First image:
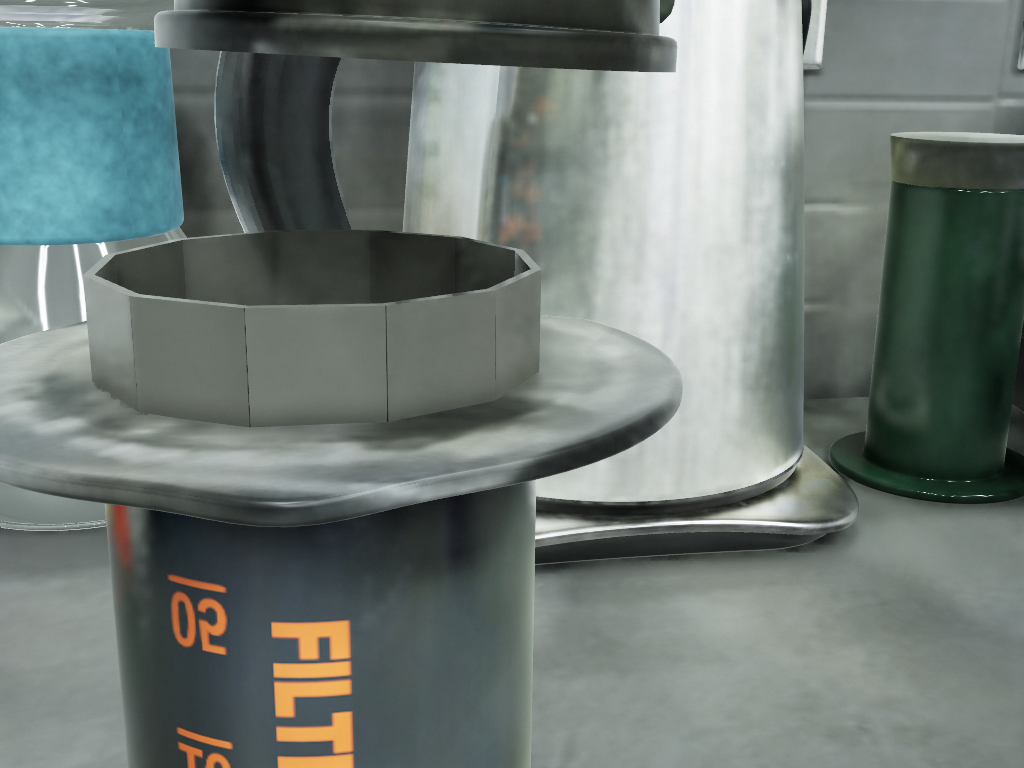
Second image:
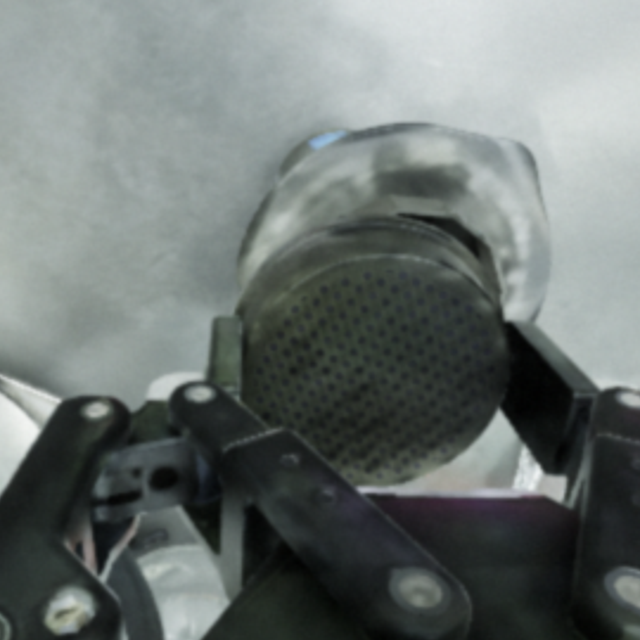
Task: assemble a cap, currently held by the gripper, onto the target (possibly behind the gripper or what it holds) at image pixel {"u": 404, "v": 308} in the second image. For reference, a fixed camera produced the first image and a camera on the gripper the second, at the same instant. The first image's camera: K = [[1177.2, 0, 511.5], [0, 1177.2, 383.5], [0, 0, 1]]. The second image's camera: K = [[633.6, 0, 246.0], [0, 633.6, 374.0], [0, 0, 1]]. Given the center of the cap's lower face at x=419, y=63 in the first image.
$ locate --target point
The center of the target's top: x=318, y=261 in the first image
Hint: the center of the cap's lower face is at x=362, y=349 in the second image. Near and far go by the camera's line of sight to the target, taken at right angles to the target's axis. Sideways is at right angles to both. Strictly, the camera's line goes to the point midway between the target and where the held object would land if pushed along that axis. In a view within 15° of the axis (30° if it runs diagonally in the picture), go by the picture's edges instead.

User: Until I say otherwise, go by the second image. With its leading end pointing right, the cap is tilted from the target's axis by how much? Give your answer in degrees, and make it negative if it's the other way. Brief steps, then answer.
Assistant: Leading end at x=362, y=349
10 mm back along its center line: x=368, y=367
If it were straight, that would be at x=369, y=368
The difference has a component of 0.7 px left
At about 3.93 px/mm, that's 0.7 / 3.93 = 0.2 mm
Its back end leans asin(0.2 / 10) = 1° that way, so its leading end points right
So: 1
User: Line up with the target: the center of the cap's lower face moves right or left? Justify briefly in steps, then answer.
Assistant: Leading end at x=362, y=349, target at x=404, y=308
Gap along the axis ≈ 27.3 mm
Pushed straight on, it lands at x=344, y=308
Its miss has a component of 52.7 px left
Scale that way ≈ 3.31 px/mm
Offset = 52.7 / 3.31 = 15.9 mm
So: right
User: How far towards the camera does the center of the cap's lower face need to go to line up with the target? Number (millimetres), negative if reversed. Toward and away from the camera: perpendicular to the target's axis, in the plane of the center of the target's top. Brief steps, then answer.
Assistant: The second image: leading end at x=362, y=349, target at x=404, y=308
The first image: leading end at x=419, y=63, target at x=318, y=261
Let g be the gap along the axis, d the offset away from the second image's camera, and s the offset to the right in the second image
s ≈ -15.9 mm
In the second image it looks 3.8 mm out along the axis: 0.48 g + 0.87 d + 0.07 s = 3.8
In the first image it looks 28.7 mm out along the axis: 0.99 g + 0.08 d - 0.15 s = 28.7
Solving: g = 27.3 mm, d = -9.4 mm
So: -9.4
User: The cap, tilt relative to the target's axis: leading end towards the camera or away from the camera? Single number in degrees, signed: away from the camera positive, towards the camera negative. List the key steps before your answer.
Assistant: If it were straight, the cap would be seen about 31° from end-on
It's seen about 30° from end-on
Its back end leans 31 - 30 = 1° towards the camera, so its leading end points away from the camera
So: 1
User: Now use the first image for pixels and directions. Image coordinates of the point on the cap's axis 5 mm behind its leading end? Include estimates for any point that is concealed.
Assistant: x=420, y=27
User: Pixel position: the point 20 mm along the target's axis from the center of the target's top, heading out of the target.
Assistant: x=314, y=117
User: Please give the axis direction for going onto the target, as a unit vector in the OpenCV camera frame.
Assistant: [-0.01, 0.96, 0.27]
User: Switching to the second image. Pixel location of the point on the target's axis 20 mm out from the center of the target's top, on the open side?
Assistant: x=421, y=337
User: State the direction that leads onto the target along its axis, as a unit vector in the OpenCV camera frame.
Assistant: [-0.04, -0.50, 0.86]
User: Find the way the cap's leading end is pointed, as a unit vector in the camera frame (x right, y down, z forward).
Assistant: [-0.01, -0.50, 0.87]
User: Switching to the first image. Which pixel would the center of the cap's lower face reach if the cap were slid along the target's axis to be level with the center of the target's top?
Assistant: x=421, y=248
